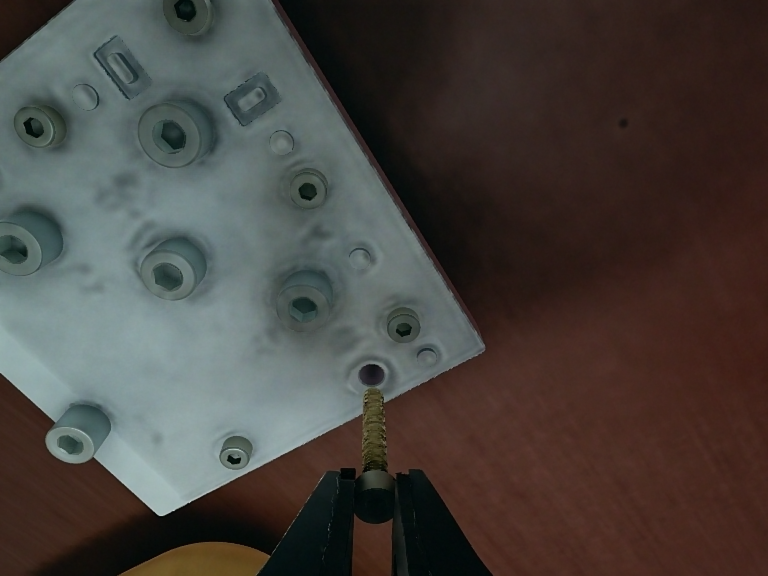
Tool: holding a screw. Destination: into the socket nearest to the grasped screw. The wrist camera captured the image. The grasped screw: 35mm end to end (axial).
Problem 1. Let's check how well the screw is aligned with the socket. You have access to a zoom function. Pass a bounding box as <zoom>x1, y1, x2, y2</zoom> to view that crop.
<zoom>270, 320, 460, 510</zoom>
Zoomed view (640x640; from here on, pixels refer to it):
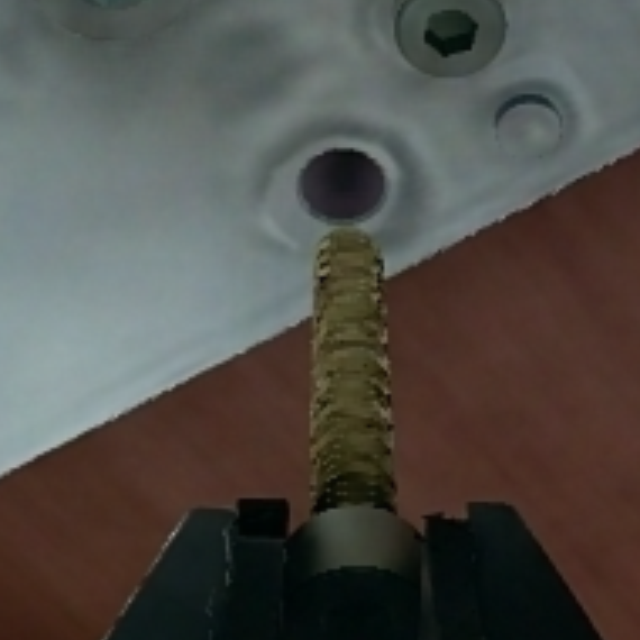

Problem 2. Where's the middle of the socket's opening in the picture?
(342, 187)

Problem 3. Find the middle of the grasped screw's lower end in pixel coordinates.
(348, 249)

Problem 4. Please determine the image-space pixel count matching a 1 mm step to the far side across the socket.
10.9

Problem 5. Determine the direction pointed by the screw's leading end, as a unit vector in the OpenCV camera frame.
[-0.03, -0.38, 0.93]

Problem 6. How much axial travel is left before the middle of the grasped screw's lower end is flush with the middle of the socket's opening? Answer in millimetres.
12.3 mm

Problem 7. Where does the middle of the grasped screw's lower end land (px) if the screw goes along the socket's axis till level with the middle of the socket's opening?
(349, 151)

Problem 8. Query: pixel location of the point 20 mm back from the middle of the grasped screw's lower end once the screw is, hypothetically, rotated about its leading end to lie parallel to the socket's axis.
(345, 451)

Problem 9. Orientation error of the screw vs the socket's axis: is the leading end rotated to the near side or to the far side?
far side

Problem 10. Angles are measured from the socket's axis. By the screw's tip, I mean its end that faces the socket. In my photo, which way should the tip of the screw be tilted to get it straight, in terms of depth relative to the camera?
Toward the camera

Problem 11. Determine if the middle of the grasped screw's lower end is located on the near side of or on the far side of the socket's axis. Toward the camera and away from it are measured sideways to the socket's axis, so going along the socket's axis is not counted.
near side

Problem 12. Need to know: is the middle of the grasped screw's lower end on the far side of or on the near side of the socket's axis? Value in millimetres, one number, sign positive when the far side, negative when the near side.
-3.2

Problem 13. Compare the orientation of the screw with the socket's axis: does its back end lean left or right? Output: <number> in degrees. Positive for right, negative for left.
1

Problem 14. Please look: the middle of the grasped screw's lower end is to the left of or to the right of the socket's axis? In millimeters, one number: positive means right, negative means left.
0.5

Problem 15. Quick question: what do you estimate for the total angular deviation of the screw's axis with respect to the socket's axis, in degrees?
3
